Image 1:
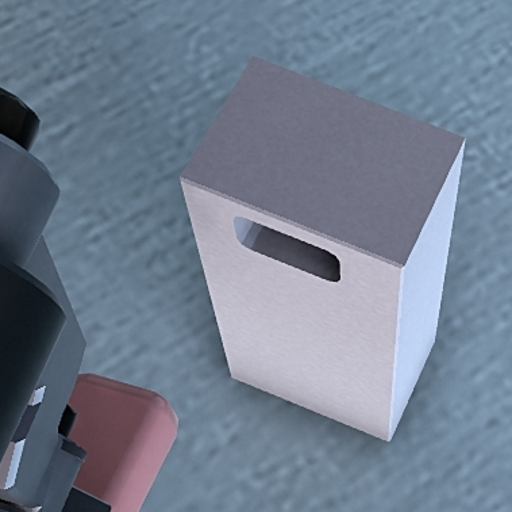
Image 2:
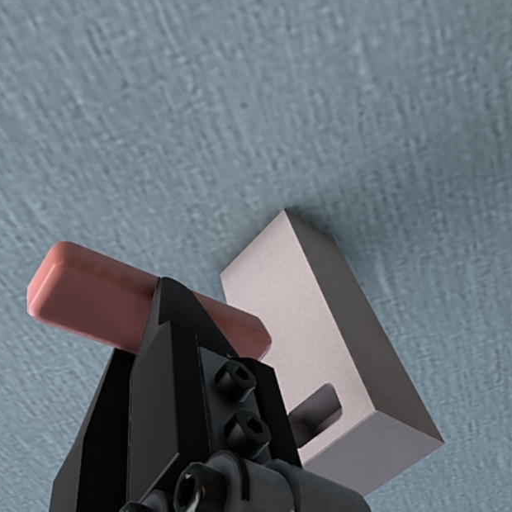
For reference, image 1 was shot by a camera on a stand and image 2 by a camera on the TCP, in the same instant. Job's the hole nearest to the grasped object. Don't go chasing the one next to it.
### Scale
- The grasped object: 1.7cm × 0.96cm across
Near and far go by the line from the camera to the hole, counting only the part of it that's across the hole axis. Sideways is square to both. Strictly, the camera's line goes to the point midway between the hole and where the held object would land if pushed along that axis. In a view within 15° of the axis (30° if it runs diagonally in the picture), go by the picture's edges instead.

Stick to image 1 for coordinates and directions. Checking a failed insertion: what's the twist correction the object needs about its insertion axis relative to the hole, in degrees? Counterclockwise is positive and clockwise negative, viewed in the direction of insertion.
-9°

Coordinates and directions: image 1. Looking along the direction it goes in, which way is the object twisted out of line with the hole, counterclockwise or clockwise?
It's twisted 9° counterclockwise out of line.

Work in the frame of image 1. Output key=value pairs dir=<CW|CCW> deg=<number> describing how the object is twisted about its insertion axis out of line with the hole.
dir=CCW deg=9

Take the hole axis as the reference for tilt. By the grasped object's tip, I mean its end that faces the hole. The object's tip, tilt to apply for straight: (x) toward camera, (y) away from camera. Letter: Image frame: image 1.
x

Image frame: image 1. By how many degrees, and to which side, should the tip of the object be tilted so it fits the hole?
2° to the right

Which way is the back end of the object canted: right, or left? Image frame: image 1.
It's canted right.

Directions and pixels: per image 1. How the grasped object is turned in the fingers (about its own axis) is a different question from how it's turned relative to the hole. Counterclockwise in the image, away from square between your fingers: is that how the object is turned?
Yes

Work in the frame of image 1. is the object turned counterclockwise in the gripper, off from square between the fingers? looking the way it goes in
yes

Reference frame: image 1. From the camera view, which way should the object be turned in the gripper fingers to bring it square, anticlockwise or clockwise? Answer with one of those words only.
clockwise

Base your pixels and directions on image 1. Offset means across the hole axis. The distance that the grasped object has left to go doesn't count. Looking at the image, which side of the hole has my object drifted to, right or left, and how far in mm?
Left, 10.5 mm

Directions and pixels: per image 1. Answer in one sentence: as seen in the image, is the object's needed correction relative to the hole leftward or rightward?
Its needed correction is rightward.
